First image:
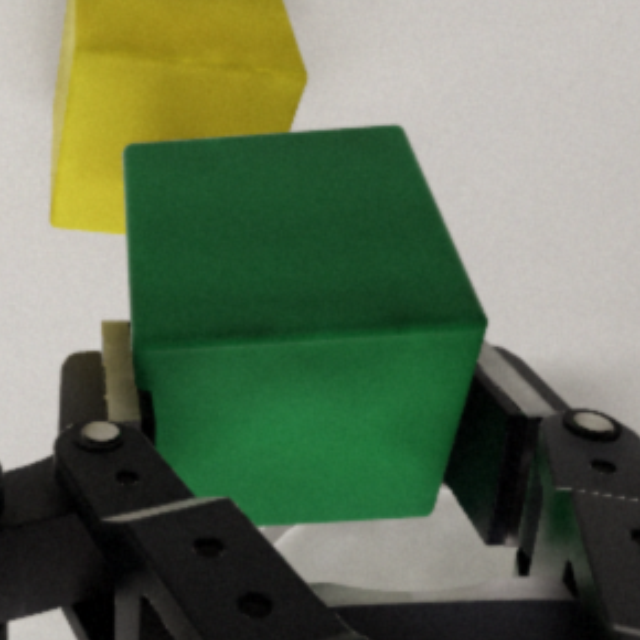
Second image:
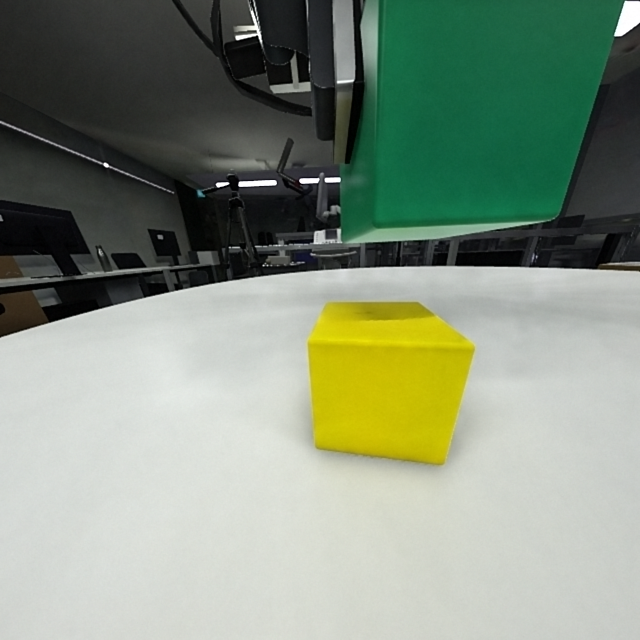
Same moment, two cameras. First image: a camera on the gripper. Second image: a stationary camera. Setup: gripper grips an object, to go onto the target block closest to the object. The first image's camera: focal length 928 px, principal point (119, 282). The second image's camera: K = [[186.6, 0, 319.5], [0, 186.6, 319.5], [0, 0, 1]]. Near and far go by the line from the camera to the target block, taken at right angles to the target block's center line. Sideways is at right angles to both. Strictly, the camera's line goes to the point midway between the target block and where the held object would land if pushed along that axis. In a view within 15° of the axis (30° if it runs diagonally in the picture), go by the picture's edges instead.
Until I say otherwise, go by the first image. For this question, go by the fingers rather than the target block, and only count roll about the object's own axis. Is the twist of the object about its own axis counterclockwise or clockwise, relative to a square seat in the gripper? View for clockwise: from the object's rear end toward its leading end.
Counterclockwise

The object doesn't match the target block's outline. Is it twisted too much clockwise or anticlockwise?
anticlockwise

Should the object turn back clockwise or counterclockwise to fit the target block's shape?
clockwise

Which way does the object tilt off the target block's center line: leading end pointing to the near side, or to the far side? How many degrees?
1° to the far side

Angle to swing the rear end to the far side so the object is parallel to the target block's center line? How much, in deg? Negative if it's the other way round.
1
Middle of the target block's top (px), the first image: (171, 158)
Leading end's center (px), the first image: (257, 236)
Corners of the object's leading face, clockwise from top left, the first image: (121, 139), (404, 119), (371, 316), (137, 332)
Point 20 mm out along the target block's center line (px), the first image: (178, 217)
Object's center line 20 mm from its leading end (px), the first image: (272, 308)
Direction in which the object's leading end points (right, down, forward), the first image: [-0.03, -0.69, 0.73]
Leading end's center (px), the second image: (416, 235)
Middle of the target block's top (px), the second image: (376, 315)
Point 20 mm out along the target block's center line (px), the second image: (379, 265)
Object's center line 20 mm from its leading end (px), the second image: (422, 172)
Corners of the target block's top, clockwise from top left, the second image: (325, 301), (419, 300), (480, 344), (305, 339)
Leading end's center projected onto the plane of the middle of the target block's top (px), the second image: (407, 311)
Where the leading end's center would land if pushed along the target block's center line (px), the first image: (238, 143)

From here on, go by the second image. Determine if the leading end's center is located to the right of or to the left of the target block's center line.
Right

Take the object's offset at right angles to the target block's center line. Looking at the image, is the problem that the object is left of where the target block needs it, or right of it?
It's right of it.

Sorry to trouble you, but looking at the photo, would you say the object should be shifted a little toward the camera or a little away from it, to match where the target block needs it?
toward
